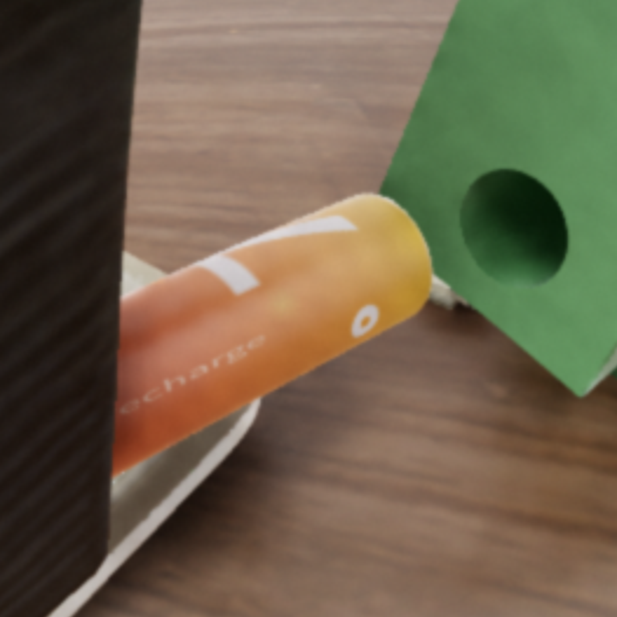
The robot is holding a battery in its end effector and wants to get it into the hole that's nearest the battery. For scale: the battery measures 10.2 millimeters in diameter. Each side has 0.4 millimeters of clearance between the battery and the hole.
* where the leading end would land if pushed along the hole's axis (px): [485, 207]
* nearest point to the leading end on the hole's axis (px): [416, 280]
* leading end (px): [386, 254]
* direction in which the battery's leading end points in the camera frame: [0.78, -0.45, 0.43]
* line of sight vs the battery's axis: 51°
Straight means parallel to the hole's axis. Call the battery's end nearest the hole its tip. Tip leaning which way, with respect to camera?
Toward the camera.
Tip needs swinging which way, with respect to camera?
Away from the camera.
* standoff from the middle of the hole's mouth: 1.5 cm
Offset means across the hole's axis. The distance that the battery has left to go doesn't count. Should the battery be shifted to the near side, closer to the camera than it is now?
Yes
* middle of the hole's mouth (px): [512, 229]
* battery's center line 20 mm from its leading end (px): [173, 356]
